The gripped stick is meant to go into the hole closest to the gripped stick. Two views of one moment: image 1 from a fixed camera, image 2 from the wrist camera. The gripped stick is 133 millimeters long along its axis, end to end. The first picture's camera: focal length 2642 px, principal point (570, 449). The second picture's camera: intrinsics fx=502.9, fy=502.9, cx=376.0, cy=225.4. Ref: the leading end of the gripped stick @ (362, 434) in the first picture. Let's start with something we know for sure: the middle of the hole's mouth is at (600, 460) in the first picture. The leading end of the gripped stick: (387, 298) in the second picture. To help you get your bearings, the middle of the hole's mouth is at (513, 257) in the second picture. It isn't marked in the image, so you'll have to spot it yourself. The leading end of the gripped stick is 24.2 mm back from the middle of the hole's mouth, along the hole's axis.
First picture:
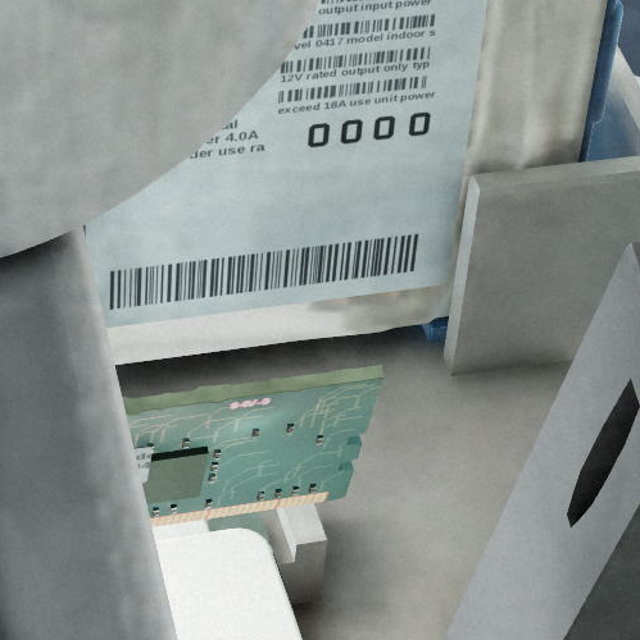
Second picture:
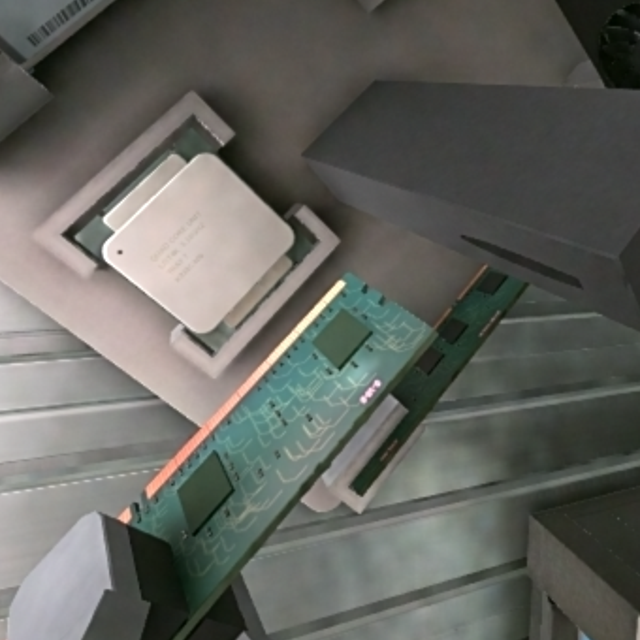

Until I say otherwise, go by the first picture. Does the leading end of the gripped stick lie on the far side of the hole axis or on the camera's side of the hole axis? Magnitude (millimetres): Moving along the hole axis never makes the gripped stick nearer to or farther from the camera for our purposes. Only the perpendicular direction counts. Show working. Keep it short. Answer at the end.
The first picture: leading end at (362, 434), hole at (600, 460)
The second picture: leading end at (387, 298), hole at (513, 257)
Let g be the gap along the axis, d the offset away from the first picture's camera, and s the offset downward in the first picture
s ≈ -7.0 mm
In the first picture it looks 26.9 mm out along the axis: 0.94 g + 0.33 d = 26.9
In the second picture it looks -13.9 mm across the axis (right is positive): -0.97 d + 0.26 s = -13.9
Solving: g = 24.2 mm, d = 12.5 mm
So: far side, 12.5 mm

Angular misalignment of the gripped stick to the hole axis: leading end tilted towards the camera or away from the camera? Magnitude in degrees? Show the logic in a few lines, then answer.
Leading end at (362, 434)
20 mm back along its center line: (193, 459)
If it were straight, that would be at (194, 459)
The difference has a component of 0.4 px away from the camera
At about 1.67 px/mm, that's 0.4 / 1.67 = 0.2 mm
Its back end leans asin(0.2 / 20) = 1° that way, so its leading end points towards the camera
So: towards, 1 deg
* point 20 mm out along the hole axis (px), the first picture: (434, 485)
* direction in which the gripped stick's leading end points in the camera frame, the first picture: [0.94, -0.14, 0.31]
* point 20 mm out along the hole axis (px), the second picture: (454, 331)
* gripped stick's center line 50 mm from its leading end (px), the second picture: (201, 509)
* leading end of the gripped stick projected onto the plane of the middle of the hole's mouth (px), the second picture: (463, 211)
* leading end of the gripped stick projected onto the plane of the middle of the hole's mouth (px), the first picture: (557, 406)

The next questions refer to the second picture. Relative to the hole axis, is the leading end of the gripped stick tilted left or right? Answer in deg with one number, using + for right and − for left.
1
